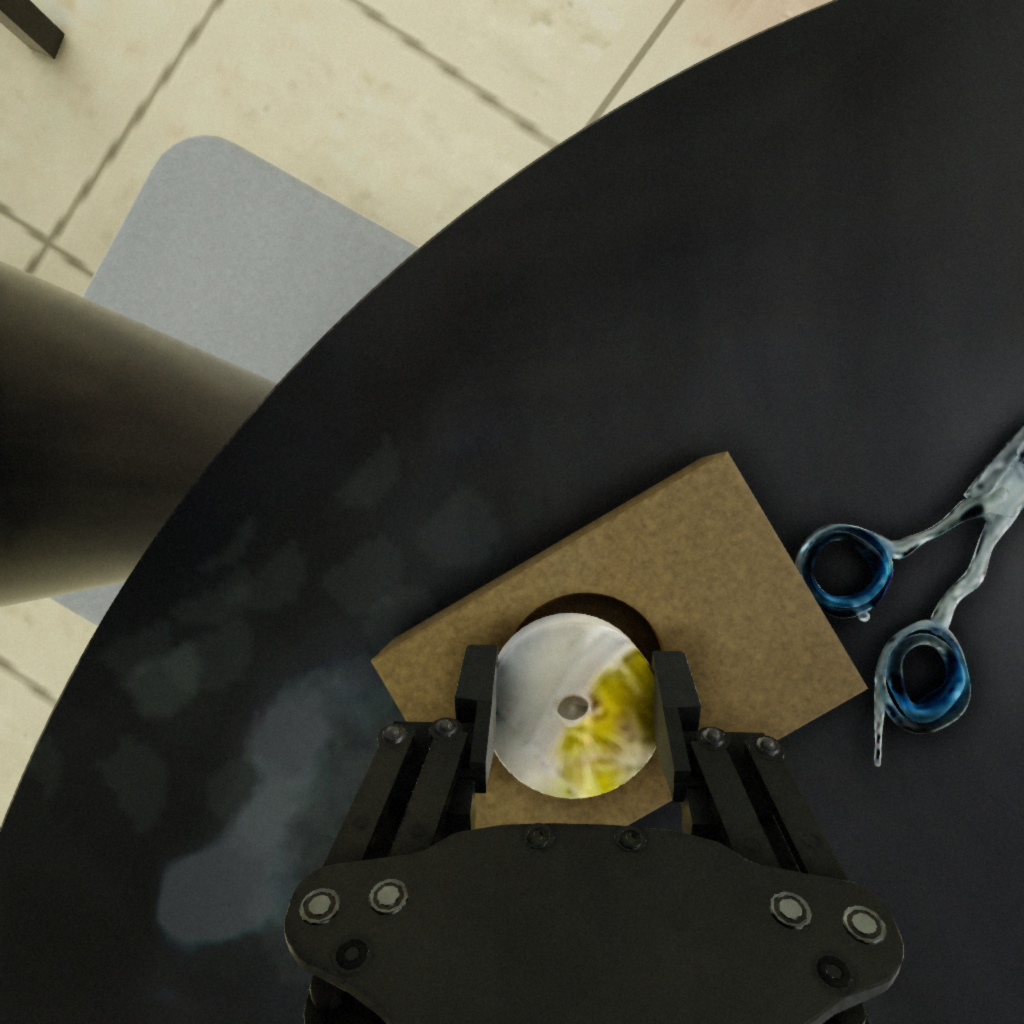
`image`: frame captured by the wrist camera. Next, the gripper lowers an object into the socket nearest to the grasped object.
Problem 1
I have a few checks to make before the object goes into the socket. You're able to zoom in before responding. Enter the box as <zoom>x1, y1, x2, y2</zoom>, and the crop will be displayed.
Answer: <zoom>400, 570, 710, 880</zoom>
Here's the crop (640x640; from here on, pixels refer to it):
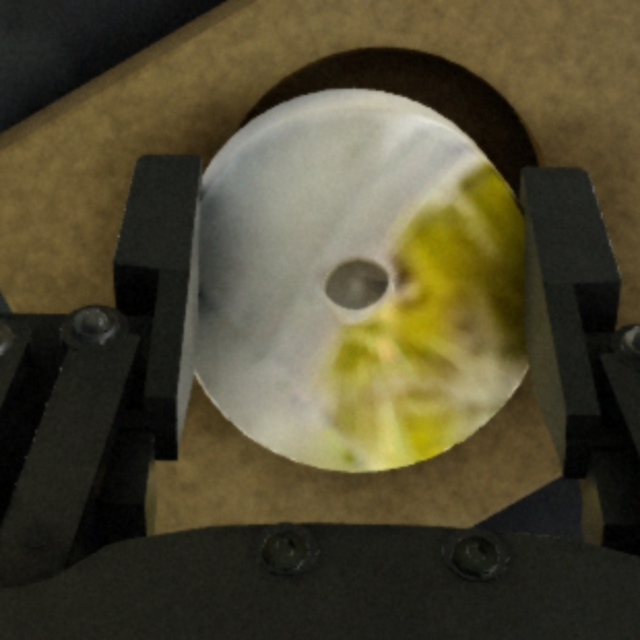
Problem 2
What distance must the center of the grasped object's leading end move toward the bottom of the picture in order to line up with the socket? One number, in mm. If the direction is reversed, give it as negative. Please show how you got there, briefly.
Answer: Leading end at (351, 255), socket at (384, 217)
Gap along the axis ≈ 1.1 mm
Pushed straight in, it lands at (351, 253)
Its miss has a component of 36.1 px toward the bottom of the picture
Scale that way ≈ 8.15 px/mm
Offset = 36.1 / 8.15 = 4.4 mm
=> -4.4
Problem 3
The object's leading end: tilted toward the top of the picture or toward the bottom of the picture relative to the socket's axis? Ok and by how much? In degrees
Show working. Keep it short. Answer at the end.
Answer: Leading end at (351, 255)
10 mm back along its center line: (355, 275)
If it were straight, that would be at (355, 277)
The difference has a component of 1.7 px toward the top of the picture
At about 8.62 px/mm, that's 1.7 / 8.62 = 0.2 mm
Its rear end leans asin(0.2 / 10) = 1° that way, so its leading end points toward the bottom of the picture
=> down, 1°
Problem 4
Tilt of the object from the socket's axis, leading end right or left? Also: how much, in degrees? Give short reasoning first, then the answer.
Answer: Leading end at (351, 255)
10 mm back along its center line: (355, 275)
If it were straight, that would be at (355, 277)
The difference has a component of 0.4 px right
At about 8.68 px/mm, that's 0.4 / 8.68 = 0.0 mm
Its rear end leans asin(0.0 / 10) = 0° that way
=> 0°
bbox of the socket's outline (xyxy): [213, 47, 557, 384]
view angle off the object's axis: 13°
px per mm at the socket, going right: 8.2
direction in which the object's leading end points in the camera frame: [0.03, 0.00, 1.00]
